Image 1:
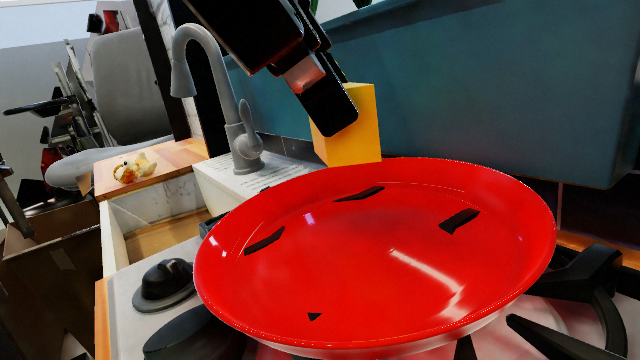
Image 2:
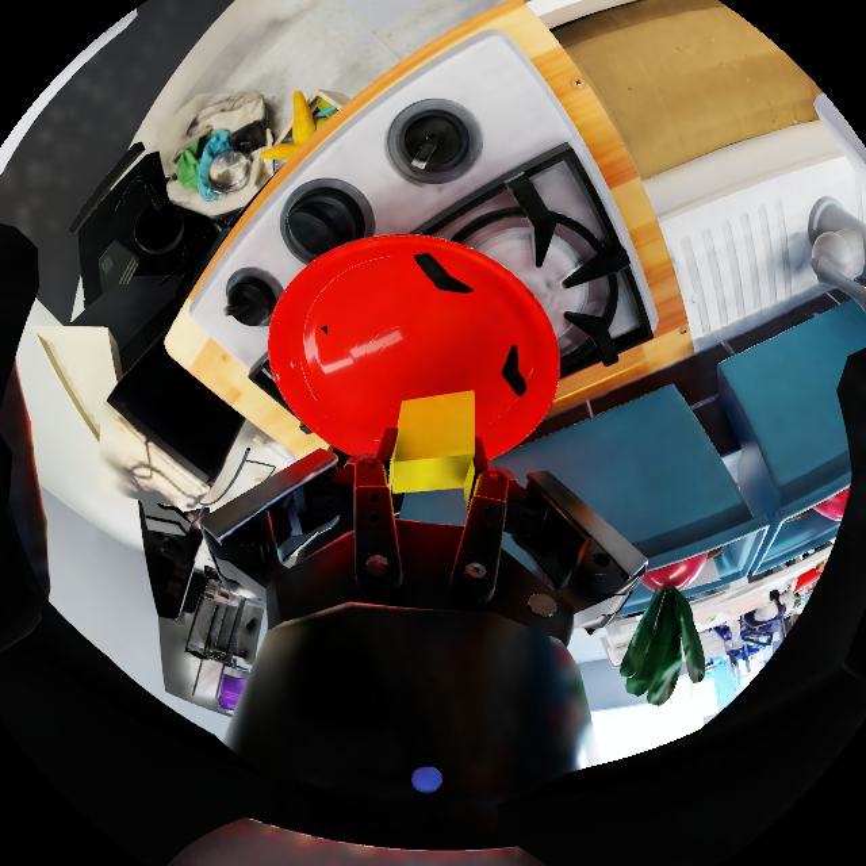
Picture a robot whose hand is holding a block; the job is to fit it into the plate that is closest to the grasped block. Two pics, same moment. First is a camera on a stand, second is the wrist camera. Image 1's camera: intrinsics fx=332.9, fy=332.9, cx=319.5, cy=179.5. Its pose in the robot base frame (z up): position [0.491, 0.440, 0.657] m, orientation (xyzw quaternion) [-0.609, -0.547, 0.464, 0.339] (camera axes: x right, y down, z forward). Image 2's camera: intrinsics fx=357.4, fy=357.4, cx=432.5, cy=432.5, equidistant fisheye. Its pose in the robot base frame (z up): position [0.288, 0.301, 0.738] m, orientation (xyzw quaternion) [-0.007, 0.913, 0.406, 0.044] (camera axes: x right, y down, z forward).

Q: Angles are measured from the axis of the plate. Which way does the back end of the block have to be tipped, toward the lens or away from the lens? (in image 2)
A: Toward the lens
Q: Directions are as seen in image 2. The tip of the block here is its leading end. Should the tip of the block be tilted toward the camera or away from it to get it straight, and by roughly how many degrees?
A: Away from the camera, 2°
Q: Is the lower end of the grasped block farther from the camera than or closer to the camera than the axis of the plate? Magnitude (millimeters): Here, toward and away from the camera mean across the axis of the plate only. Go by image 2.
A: 5.1 mm closer
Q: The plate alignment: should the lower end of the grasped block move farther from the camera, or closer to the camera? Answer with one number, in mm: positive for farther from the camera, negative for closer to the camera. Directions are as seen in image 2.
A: 5.1
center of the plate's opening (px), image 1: (358, 212)
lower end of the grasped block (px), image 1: (344, 156)
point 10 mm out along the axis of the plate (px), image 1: (355, 196)
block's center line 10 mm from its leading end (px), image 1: (342, 140)
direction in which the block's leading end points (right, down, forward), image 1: [0.16, 0.93, 0.33]
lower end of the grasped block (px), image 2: (435, 413)
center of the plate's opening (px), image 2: (407, 382)
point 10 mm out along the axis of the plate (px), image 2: (405, 393)
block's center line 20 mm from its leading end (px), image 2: (432, 442)
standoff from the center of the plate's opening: 27.9 mm
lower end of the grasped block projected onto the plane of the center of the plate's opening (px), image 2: (439, 381)
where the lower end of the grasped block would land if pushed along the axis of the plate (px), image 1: (352, 199)
